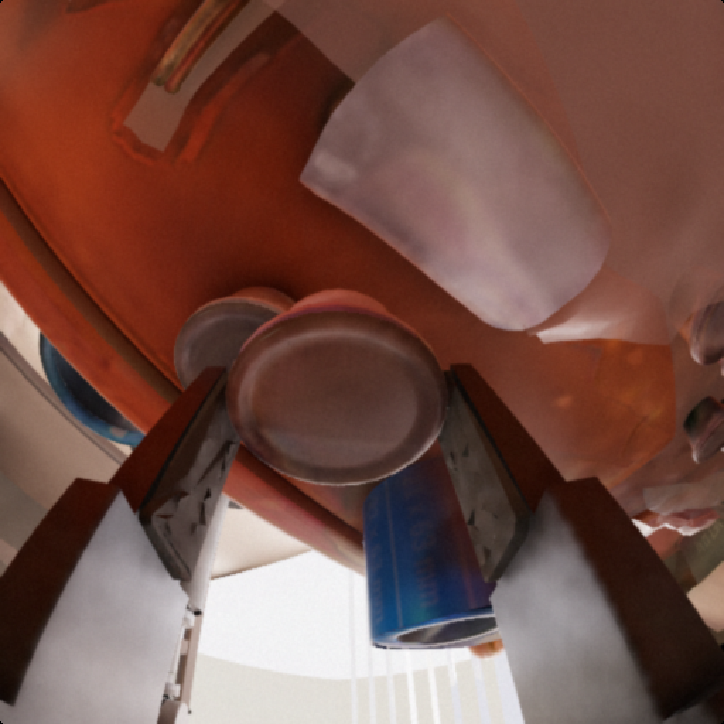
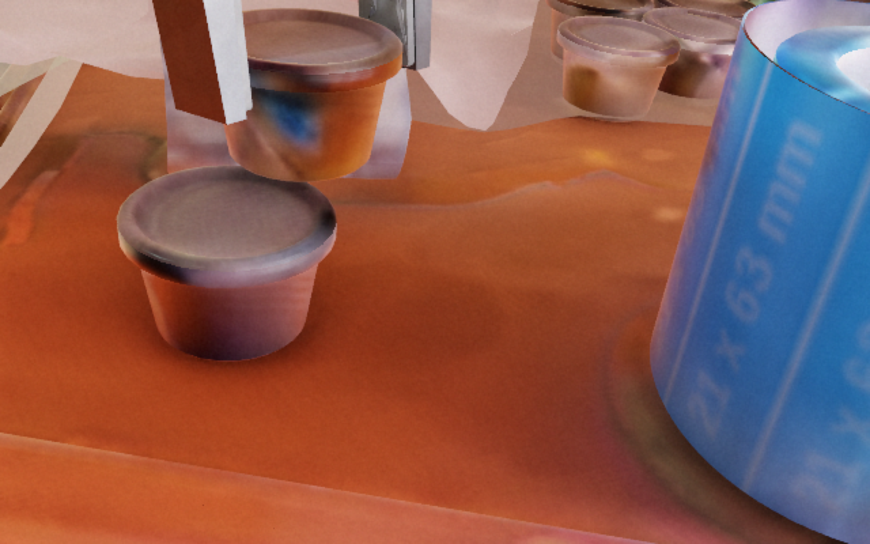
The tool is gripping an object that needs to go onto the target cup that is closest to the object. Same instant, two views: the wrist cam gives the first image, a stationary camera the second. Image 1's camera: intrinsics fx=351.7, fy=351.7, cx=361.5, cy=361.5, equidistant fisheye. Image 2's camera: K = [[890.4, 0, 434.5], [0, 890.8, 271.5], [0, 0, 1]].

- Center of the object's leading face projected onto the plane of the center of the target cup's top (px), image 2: (300, 159)
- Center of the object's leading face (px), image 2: (300, 153)
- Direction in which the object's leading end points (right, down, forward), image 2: [-0.08, 0.85, 0.52]
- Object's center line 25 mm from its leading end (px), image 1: (336, 416)
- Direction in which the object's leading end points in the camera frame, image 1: [-0.04, -0.54, 0.84]
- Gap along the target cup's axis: 1 mm
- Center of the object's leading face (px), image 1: (338, 346)
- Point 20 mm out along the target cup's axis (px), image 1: (222, 427)
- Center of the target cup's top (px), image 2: (229, 209)
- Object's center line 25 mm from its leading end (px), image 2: (301, 38)
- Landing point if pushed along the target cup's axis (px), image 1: (338, 344)
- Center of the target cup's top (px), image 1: (243, 375)

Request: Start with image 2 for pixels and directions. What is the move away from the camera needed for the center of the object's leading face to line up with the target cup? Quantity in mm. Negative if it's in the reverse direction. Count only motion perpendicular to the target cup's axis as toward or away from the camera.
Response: -23

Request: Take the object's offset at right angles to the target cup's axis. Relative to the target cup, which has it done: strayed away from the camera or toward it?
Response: away

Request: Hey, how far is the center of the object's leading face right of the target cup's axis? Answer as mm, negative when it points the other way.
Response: +14

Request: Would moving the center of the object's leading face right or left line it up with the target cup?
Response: Left
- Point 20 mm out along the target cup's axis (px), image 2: (226, 111)

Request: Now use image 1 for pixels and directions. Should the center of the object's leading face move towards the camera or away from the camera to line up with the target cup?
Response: Away

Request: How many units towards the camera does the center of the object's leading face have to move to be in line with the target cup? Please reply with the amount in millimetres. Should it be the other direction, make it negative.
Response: -16
